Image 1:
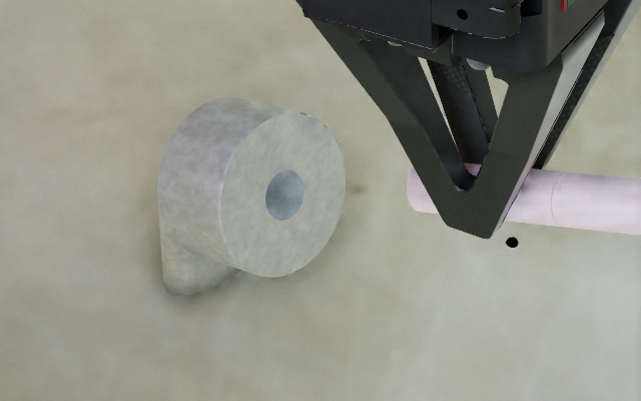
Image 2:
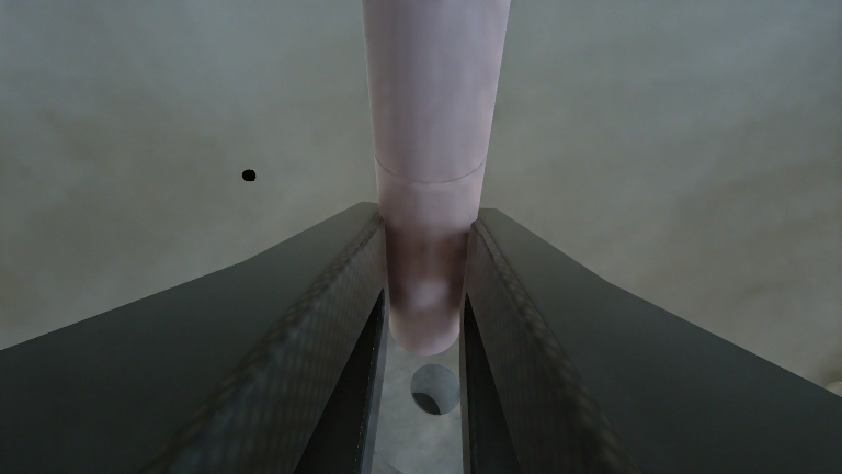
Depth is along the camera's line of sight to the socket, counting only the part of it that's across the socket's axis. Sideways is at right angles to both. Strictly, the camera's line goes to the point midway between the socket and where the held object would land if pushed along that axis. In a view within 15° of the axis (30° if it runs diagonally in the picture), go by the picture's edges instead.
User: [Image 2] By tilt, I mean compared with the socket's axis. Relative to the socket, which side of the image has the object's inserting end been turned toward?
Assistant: Right

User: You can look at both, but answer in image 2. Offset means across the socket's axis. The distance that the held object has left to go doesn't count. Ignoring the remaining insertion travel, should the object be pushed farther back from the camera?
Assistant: Yes.

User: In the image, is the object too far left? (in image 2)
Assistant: Yes

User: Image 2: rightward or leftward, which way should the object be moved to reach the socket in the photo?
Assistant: rightward

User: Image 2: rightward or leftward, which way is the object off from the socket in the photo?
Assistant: leftward
